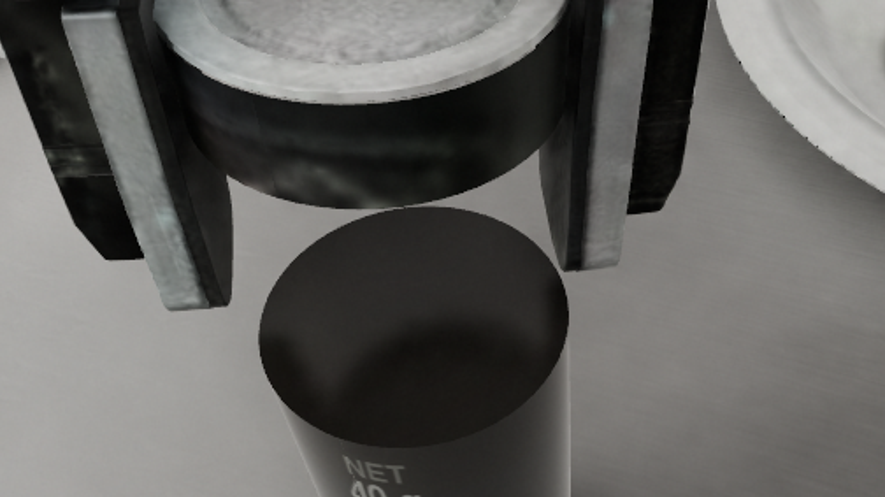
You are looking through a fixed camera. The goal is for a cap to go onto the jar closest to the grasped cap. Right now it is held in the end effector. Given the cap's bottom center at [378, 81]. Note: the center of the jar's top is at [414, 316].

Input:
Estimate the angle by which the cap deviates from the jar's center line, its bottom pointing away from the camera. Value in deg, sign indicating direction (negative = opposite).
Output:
-3
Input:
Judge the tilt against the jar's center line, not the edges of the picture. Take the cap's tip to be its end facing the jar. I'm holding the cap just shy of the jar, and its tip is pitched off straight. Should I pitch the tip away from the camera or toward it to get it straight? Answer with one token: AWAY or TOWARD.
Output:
AWAY
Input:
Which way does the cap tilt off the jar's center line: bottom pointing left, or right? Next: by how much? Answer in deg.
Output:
3° left
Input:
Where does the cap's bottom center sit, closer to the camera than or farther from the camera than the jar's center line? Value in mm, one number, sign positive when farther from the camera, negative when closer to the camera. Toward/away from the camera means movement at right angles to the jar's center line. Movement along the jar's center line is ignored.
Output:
+5
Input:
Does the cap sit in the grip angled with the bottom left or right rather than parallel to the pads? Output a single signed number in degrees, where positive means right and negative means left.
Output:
+1
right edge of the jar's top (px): [565, 286]
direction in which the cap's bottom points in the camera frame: [-0.01, 0.62, 0.78]
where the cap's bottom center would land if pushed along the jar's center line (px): [418, 285]
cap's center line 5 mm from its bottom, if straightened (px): [370, 40]
